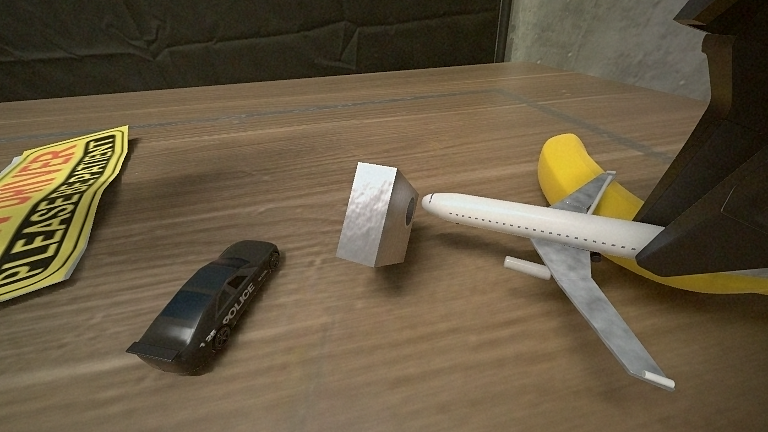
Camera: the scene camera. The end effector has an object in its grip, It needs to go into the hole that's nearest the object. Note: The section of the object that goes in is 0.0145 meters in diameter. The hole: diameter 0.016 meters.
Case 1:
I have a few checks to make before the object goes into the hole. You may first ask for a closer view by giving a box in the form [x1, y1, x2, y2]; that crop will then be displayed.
[400, 130, 530, 260]
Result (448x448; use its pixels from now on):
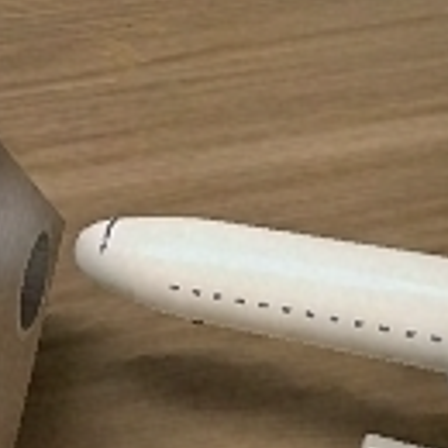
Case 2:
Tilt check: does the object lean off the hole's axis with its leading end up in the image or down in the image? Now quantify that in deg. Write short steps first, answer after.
Leading end at (73, 246)
50 mm back along its center line: (410, 309)
If it were straight, that would be at (406, 309)
The difference has a component of 0.3 px down in the image
At about 6.99 px/mm, that's 0.3 / 6.99 = 0.0 mm
Its back end leans asin(0.0 / 50) = 0° that way
=> 0°
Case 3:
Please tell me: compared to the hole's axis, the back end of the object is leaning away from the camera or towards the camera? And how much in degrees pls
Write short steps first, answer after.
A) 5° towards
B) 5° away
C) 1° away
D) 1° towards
If it were straight, the object would be seen about 79° from end-on
It's seen about 74° from end-on
Its back end leans 79 - 74 = 5° towards the camera, so its leading end points away from the camera
=> A
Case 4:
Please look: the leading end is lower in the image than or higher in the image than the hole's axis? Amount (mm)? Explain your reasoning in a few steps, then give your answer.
Leading end at (73, 246), hole at (35, 281)
Gap along the axis ≈ 3.6 mm
Pushed straight in, it lands at (52, 242)
Its miss has a component of 41.2 px up in the image
Scale that way ≈ 6.22 px/mm
Offset = 41.2 / 6.22 = 6.6 mm
=> 6.6 mm higher
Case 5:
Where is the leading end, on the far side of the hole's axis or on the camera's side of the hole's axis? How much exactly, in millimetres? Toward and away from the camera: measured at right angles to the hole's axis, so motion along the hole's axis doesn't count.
Unclear from this view: somewhere between 5.0 mm to the far side and 15.0 mm to the far side. A closer look or another angle would help.
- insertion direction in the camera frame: [-0.93, -0.20, 0.31]
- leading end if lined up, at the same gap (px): (57, 285)
